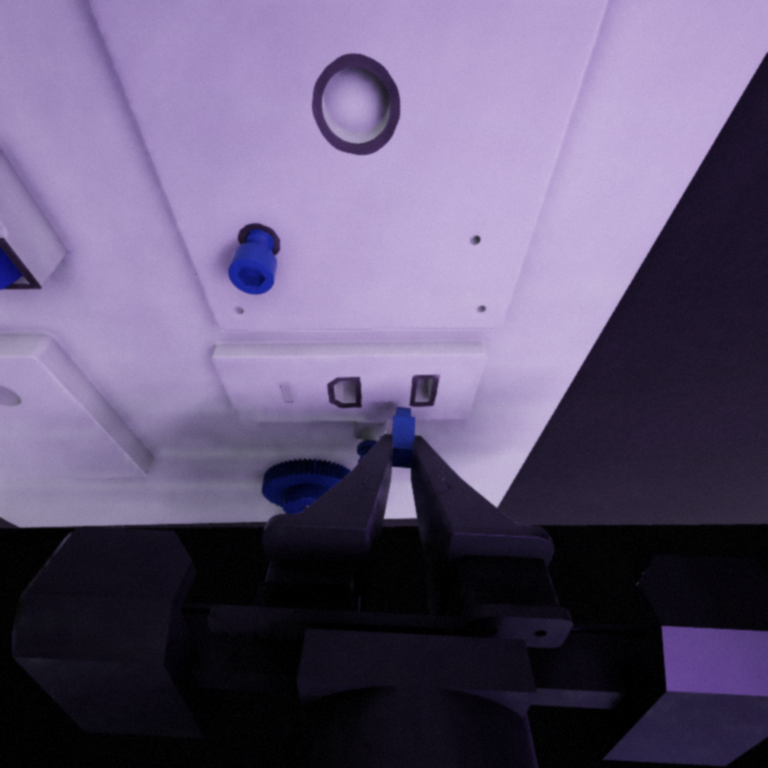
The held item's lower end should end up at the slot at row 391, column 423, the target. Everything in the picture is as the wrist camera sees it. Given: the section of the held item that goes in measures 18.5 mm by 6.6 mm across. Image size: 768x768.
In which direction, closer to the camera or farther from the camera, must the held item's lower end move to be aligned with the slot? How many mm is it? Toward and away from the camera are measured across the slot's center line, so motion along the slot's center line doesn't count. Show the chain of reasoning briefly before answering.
Leading end at [401, 424], slot at [423, 391]
Gap along the axis ≈ 11.1 mm
Pushed straight in, it lands at [400, 405]
Its miss has a component of 11.4 px farther from the camera
Scale that way ≈ 1.23 px/mm
Offset = 11.4 / 1.23 = 9.3 mm
So: 9.3 mm closer
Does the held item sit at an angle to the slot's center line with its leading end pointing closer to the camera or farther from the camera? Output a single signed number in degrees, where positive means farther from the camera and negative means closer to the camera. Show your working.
If it were straight, the held item would be seen about 57° from end-on
It's seen about 33° from end-on
Its back end leans 57 - 33 = 24° closer to the camera, so its leading end points farther from the camera
So: +24
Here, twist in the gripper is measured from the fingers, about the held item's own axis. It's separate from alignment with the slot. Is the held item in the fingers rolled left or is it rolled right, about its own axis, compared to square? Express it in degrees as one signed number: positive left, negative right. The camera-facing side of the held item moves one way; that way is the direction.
-3
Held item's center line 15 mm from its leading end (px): [401, 442]
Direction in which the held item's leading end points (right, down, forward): [0.03, -0.47, 0.88]
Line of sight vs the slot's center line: 53 degrees
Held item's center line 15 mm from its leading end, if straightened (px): [403, 452]
